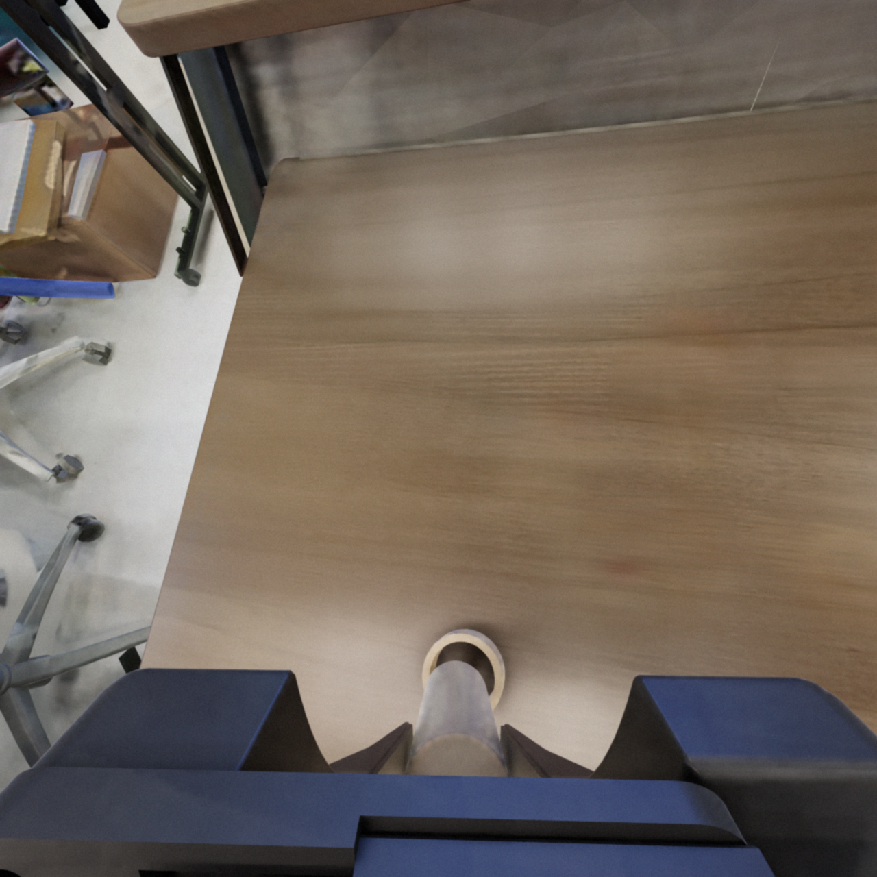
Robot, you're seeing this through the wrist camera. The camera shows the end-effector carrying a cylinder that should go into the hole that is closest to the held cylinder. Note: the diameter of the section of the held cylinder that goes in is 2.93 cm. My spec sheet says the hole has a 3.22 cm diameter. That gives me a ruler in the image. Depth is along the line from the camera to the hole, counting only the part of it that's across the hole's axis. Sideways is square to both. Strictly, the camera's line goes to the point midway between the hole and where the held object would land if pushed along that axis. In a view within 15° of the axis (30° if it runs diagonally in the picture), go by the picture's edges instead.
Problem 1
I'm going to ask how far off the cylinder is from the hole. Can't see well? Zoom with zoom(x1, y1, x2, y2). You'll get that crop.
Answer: zoom(340, 570, 540, 770)
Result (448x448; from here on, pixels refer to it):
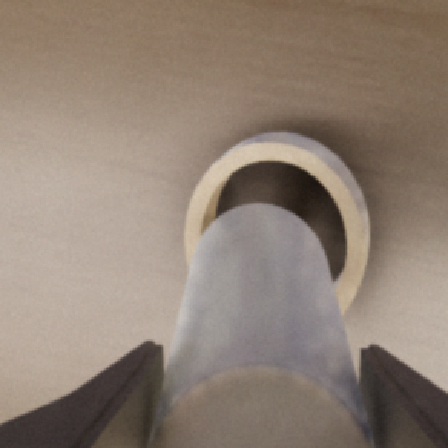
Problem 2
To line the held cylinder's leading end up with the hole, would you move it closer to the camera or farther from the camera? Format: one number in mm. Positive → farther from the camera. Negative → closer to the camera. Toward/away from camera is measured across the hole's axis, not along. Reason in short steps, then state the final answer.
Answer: Leading end at [259, 279], hole at [272, 240]
Gap along the axis ≈ 12.5 mm
Pushed straight in, it lands at [269, 263]
Its miss has a component of 19.4 px farther from the camera
Scale that way ≈ 4.73 px/mm
Offset = 19.4 / 4.73 = 4.1 mm
Answer: -4.1
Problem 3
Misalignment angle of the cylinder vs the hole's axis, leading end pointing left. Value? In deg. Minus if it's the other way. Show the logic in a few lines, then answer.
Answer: Leading end at [259, 279]
50 mm back along its center line: [261, 377]
If it were straight, that would be at [204, 372]
The difference has a component of 52.0 px right
At about 6.86 px/mm, that's 52.0 / 6.86 = 7.6 mm
Its back end leans asin(7.6 / 50) = 9° that way, so its leading end points left
Answer: 9
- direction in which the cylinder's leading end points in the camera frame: [0.03, 0.27, 0.96]
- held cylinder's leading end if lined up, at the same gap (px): [263, 256]
